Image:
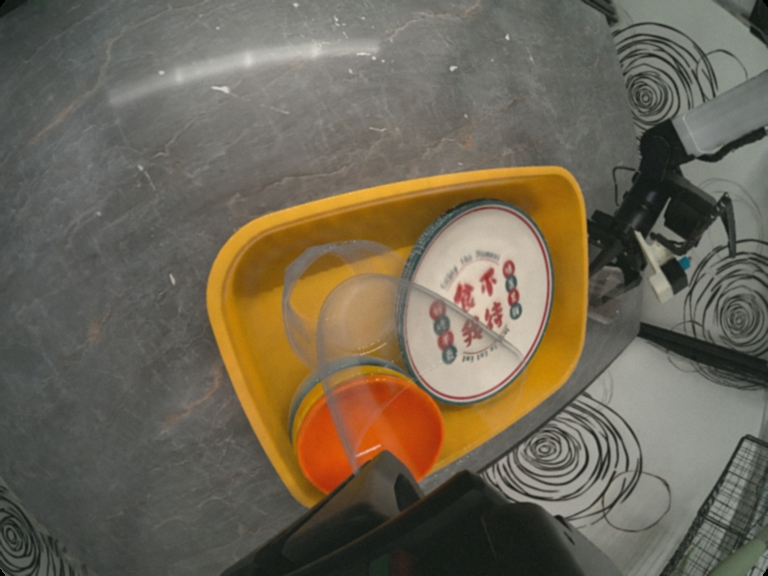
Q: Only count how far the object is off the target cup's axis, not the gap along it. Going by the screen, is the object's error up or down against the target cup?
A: The error is up on the screen.
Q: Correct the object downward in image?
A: Yes
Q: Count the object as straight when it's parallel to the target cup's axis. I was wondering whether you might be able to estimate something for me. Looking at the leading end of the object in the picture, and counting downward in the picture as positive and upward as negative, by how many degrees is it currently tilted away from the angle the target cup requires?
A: -15°
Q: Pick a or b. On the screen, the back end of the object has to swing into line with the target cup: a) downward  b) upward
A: b
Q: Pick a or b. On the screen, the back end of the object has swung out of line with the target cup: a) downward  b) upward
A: a
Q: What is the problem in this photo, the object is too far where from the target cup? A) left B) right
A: A
